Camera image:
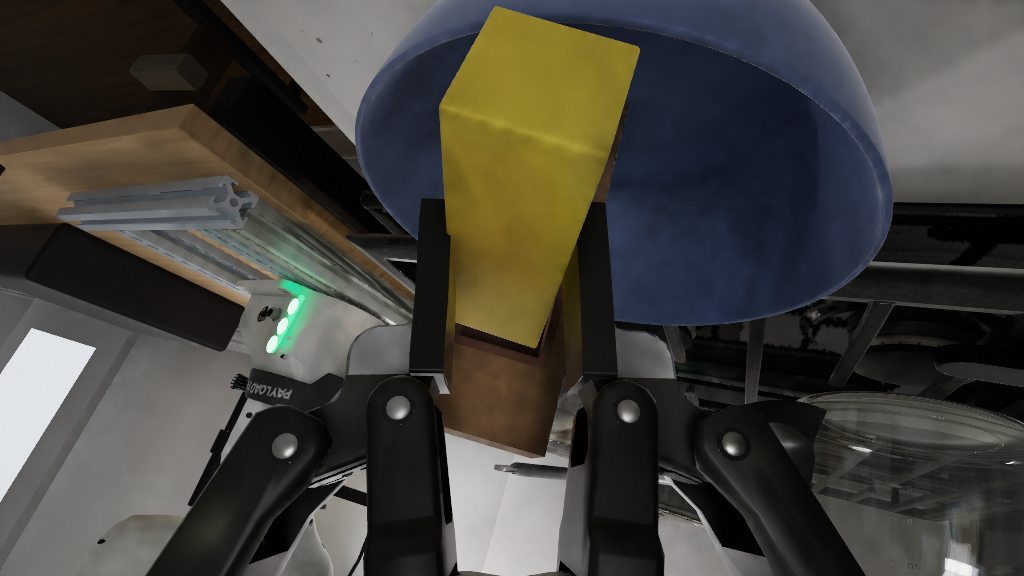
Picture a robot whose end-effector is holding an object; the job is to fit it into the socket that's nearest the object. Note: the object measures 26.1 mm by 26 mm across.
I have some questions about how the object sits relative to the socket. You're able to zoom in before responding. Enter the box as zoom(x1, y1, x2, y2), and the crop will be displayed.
zoom(290, 40, 700, 450)
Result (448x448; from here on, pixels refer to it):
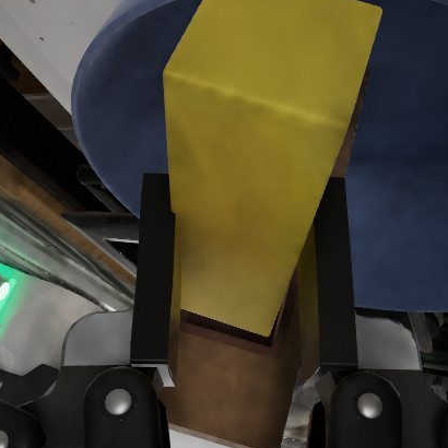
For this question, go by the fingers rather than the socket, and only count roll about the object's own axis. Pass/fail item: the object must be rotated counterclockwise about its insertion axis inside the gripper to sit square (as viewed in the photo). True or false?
True
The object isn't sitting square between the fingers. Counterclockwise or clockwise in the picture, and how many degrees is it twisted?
Clockwise, 18°
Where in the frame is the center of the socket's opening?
(240, 291)
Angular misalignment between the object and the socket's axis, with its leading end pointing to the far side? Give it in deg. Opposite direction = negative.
-7
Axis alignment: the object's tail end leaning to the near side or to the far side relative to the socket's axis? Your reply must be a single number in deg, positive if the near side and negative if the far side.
-7
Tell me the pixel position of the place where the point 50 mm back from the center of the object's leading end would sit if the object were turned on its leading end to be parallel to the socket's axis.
(256, 195)
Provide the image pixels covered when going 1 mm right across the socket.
3.3
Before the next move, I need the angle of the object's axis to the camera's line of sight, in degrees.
26 degrees
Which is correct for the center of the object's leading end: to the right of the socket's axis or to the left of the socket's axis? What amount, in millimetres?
Left, 1.7 mm
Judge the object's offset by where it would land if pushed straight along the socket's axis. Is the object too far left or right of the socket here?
left
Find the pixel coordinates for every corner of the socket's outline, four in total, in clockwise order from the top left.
(210, 239), (295, 263), (273, 348), (182, 321)
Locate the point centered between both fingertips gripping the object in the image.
(242, 202)
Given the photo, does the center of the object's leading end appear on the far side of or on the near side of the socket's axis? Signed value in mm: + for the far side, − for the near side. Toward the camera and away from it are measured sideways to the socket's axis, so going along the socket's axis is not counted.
-2.3
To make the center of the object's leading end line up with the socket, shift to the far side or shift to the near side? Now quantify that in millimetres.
Far side, 2.3 mm
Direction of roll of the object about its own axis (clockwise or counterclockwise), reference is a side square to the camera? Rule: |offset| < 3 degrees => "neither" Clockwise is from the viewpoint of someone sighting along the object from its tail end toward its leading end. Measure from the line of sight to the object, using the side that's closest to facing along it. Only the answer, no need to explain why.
Clockwise
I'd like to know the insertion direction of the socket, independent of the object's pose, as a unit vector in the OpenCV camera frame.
[-0.08, 0.34, 0.94]
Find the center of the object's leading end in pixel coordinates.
(237, 281)
